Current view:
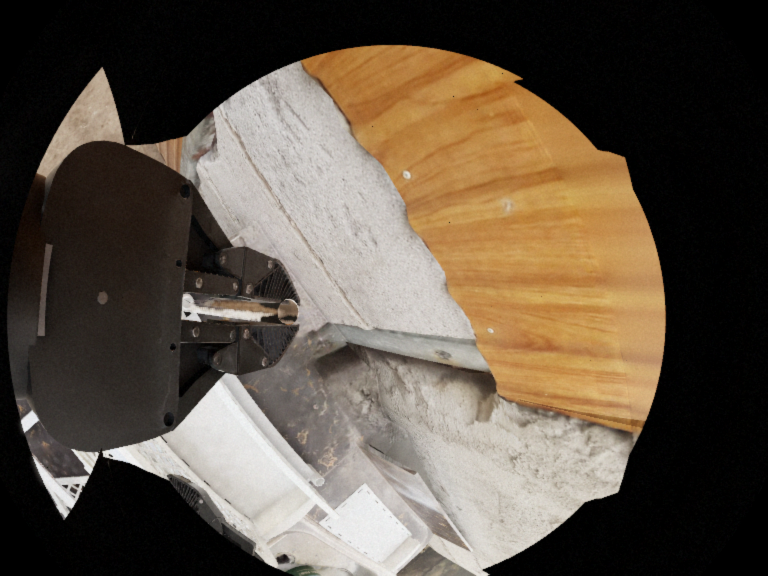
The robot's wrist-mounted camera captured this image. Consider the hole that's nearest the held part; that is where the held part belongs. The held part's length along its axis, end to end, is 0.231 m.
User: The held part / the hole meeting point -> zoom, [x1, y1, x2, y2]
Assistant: [140, 260, 240, 360]
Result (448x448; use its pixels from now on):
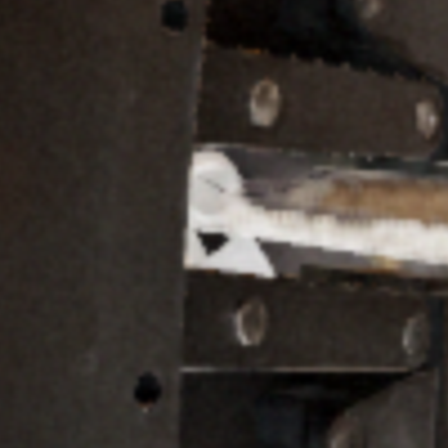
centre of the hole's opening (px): (212, 196)
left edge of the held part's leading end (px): (217, 208)
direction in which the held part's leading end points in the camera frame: [-0.78, 0.04, 0.63]
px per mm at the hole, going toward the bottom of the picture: 3.5
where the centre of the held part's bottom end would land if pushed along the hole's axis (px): (241, 204)
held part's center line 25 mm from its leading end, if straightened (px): (247, 215)
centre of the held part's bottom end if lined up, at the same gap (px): (213, 199)

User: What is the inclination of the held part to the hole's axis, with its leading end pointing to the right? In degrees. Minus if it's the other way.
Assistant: -11

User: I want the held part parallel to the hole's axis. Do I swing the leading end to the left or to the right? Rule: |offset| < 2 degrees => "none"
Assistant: right

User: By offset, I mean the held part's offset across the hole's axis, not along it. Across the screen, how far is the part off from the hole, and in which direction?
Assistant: 8.5 mm to the right

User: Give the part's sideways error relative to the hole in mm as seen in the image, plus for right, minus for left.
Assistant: +8.5 mm

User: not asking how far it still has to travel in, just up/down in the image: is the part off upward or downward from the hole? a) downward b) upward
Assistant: a

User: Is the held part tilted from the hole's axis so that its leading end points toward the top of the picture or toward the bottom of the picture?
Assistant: down

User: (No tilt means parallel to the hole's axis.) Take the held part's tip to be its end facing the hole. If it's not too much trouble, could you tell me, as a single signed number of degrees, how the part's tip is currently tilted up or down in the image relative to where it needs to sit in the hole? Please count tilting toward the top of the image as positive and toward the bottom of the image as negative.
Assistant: -4°
